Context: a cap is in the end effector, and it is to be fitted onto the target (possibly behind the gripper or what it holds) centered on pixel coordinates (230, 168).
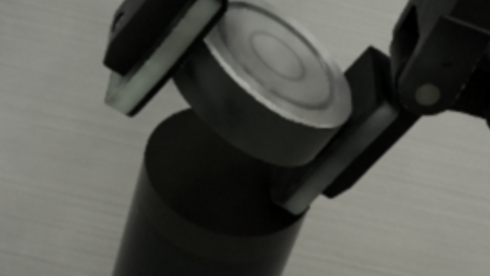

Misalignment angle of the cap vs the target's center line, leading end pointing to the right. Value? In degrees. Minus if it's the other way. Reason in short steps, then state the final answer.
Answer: Leading end at (243, 96)
10 mm back along its center line: (270, 64)
If it were straight, that would be at (254, 63)
The difference has a component of 15.5 px to the right
At about 4.67 px/mm, that's 15.5 / 4.67 = 3.3 mm
Its top leans asin(3.3 / 10) = 19° that way, so its leading end points to the left
=> -19

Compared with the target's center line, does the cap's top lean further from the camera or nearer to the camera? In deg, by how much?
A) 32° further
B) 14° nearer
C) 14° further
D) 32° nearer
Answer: C

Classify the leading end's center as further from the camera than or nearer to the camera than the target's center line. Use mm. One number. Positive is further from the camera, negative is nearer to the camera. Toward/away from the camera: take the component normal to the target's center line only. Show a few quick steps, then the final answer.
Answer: Leading end at (243, 96), target at (230, 168)
Gap along the axis ≈ 24.1 mm
Pushed straight on, it lands at (219, 169)
Its miss has a component of 4.2 px nearer to the camera
Scale that way ≈ 3.13 px/mm
Offset = 4.2 / 3.13 = 1.3 mm
=> -1.3

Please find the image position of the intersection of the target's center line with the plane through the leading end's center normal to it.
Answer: (255, 95)
